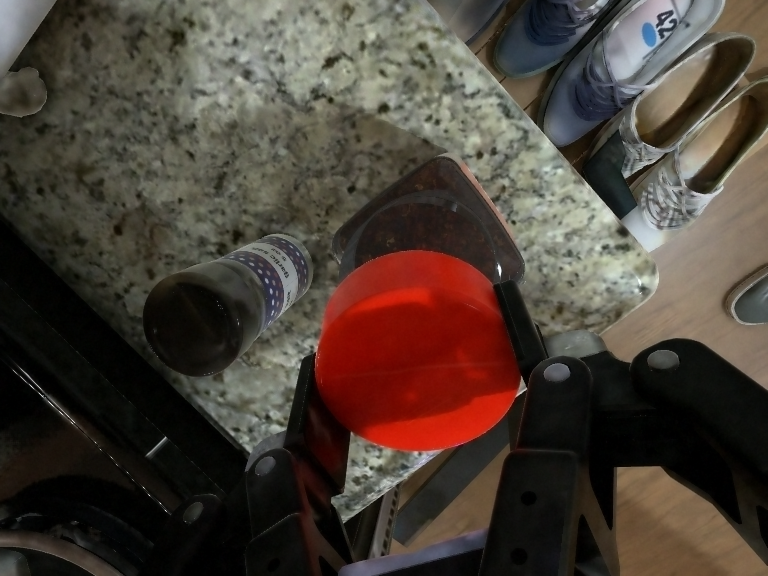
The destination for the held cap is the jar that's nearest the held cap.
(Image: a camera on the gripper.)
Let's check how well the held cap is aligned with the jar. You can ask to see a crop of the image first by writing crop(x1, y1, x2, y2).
crop(230, 166, 640, 576)
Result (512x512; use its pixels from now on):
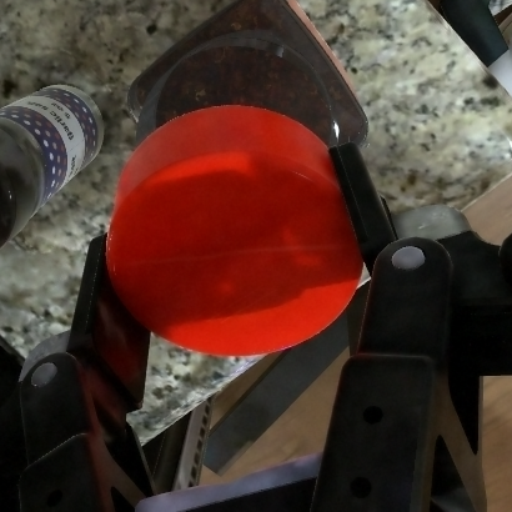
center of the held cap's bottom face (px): x=230, y=207
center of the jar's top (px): x=233, y=148
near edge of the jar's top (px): x=264, y=49
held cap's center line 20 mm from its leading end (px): x=232, y=260
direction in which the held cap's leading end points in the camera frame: [0.03, -0.49, 0.87]
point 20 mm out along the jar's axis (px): x=225, y=172
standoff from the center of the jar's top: 0.0083 m
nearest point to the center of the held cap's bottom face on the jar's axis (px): x=230, y=157
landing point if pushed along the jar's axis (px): x=234, y=196

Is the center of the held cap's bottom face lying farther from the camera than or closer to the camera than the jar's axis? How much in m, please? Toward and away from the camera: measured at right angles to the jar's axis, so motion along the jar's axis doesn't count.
farther, 0.0122 m

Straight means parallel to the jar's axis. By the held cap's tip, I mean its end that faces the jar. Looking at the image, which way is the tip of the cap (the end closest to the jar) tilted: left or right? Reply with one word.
left

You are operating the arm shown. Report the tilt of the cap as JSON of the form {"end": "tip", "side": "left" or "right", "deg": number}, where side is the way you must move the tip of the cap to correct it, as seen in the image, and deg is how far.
{"end": "tip", "side": "right", "deg": 10}

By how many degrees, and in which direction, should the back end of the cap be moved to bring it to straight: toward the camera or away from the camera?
11°, toward the camera
